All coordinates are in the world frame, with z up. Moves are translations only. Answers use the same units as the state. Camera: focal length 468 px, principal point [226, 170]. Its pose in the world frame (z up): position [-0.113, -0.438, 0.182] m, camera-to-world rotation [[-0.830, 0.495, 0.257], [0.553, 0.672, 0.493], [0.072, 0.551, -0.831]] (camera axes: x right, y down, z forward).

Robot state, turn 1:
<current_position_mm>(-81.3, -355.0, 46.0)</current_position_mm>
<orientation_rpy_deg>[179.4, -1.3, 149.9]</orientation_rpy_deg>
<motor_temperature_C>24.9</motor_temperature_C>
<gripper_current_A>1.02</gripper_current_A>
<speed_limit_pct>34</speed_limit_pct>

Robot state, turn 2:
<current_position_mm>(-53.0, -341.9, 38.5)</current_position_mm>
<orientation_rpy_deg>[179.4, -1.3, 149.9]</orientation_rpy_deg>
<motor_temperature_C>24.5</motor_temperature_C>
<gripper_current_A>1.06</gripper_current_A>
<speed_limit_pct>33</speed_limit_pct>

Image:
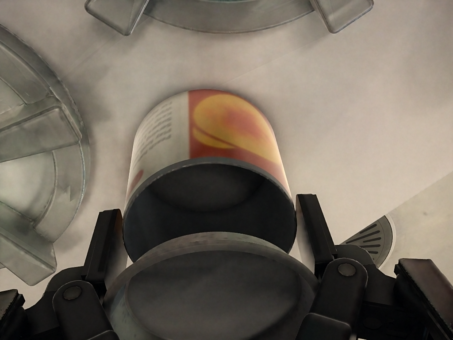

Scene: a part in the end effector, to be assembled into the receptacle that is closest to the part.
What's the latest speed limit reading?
33%
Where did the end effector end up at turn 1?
(-81.3, -355.0, 46.0)
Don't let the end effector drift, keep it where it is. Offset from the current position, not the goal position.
(0.0, 0.0, 0.0)
